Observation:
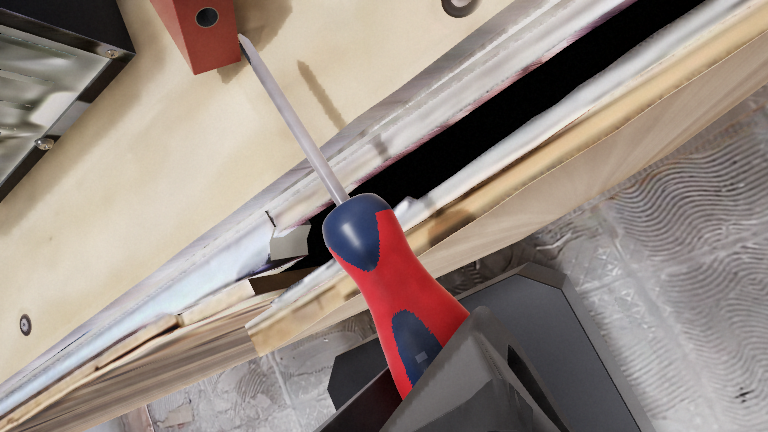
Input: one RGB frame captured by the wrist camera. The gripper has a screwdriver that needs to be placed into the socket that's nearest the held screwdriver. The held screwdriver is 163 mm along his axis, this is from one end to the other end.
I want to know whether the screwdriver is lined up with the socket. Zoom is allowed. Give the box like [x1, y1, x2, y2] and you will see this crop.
[160, 0, 270, 110]
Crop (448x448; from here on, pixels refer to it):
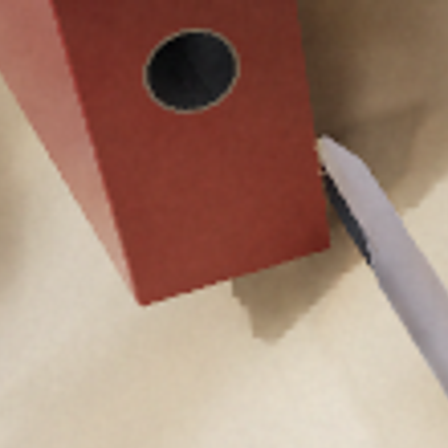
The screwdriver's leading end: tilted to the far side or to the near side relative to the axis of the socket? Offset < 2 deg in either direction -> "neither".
neither
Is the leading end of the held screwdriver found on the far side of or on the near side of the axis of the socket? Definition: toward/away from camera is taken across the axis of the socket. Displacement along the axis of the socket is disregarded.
Near side
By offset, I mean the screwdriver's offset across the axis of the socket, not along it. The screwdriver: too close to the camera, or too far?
Too close
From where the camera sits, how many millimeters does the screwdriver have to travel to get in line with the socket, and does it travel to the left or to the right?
6 mm, to the left
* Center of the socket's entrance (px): [192, 71]
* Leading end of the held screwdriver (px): [320, 140]
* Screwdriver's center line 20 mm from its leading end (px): [430, 316]
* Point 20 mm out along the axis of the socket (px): [295, 234]
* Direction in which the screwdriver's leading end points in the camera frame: [-0.53, -0.81, 0.25]
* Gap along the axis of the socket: 17 mm
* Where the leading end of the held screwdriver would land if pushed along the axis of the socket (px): [232, 5]
